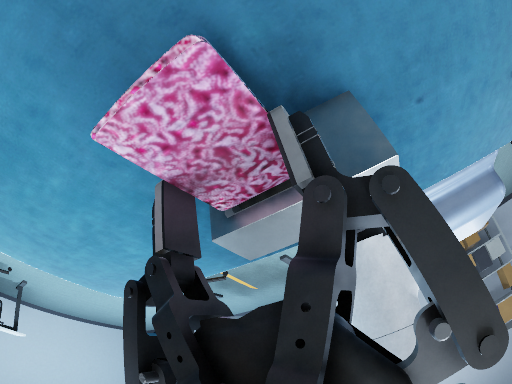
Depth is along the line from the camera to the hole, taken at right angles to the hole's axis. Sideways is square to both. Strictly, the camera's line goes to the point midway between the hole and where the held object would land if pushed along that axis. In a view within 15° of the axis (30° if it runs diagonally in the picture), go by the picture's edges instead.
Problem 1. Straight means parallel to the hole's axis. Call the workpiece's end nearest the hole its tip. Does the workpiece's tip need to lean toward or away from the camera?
It needs to lean toward the camera.
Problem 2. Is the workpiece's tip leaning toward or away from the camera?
It's leaning away from the camera.
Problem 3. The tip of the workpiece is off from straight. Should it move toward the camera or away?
toward
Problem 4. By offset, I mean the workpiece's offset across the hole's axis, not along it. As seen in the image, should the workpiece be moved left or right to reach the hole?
Right
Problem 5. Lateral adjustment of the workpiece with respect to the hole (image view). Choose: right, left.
Right
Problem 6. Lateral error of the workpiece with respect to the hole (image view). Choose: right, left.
Left
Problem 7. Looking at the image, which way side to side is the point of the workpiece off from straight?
Right
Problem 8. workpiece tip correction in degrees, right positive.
-4.4
